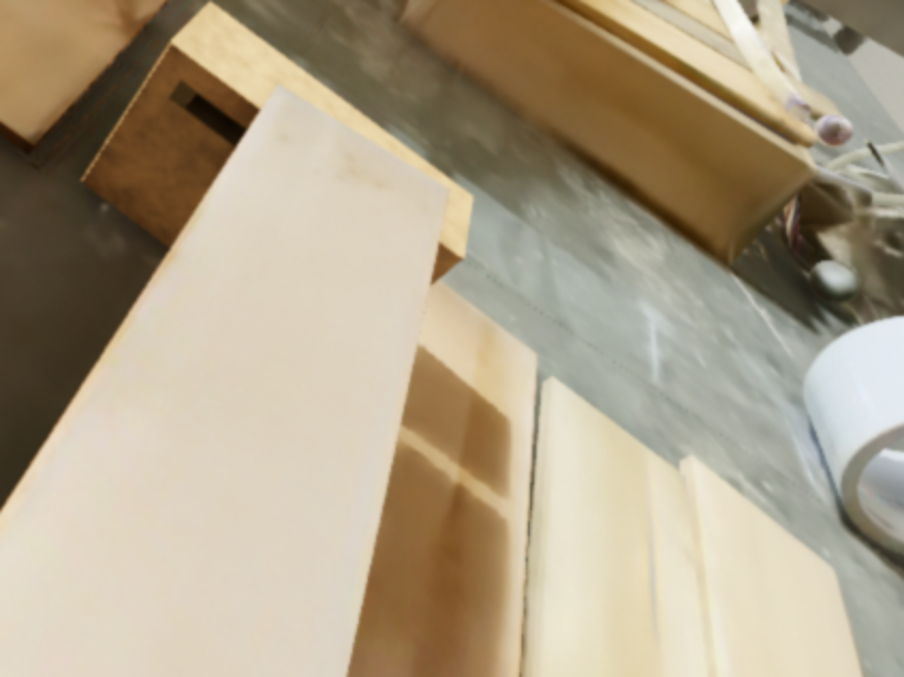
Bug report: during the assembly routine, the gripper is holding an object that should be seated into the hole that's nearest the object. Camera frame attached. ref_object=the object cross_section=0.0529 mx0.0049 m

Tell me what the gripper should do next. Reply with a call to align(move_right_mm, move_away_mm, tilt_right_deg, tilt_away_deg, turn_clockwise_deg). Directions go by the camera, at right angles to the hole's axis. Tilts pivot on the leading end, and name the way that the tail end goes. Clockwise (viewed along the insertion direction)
align(-20.4, 19.6, 0, 1, 7)

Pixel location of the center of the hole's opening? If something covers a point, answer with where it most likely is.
[267, 157]

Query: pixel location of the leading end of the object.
[359, 141]

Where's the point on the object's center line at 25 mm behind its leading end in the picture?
[338, 192]

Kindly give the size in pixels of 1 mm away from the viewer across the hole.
2.8

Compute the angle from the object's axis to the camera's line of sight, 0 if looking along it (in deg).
31.5

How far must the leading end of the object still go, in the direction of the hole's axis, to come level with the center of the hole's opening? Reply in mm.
2 mm

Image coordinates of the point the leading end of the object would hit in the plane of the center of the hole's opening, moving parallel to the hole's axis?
[360, 138]

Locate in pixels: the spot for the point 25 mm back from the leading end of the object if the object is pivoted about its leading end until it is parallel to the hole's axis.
[338, 193]

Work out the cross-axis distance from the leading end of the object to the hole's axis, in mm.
28
